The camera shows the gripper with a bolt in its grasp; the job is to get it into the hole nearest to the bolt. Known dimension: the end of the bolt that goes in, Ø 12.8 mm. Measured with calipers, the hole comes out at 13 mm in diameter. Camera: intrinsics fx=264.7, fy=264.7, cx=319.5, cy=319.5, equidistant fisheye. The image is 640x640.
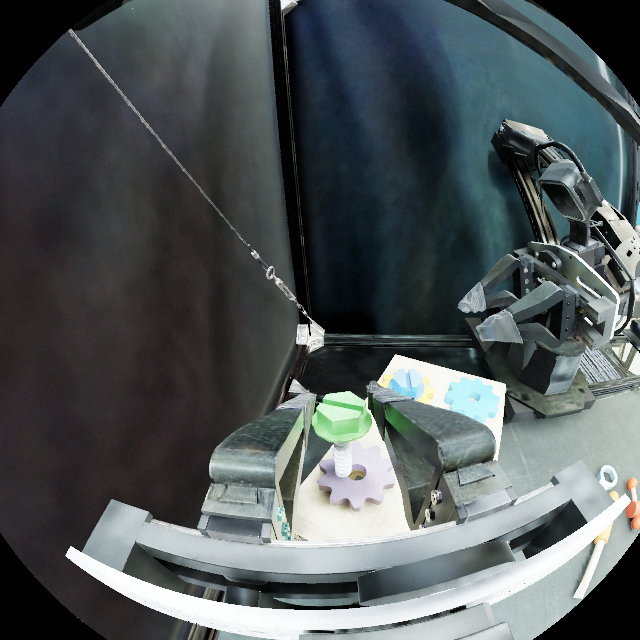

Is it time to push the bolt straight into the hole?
Not yet. Tilt the bolt's top 9 deg to the near side, pivoting on its lower end. Shift the bolt 9.0 mm right. Then push it straight in.
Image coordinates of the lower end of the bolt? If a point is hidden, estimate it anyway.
(343, 471)
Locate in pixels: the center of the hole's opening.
(356, 472)
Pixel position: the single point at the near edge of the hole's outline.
(356, 480)
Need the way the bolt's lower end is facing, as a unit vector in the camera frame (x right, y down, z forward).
[0.07, 0.94, 0.34]
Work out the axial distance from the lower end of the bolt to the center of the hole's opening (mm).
1.4 mm
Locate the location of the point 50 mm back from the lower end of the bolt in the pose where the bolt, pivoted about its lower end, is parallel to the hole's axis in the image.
(341, 428)
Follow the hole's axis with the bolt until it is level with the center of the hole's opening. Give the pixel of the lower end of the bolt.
(343, 472)
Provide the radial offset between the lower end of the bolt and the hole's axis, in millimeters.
9.0 mm
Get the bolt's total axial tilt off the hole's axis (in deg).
9 deg
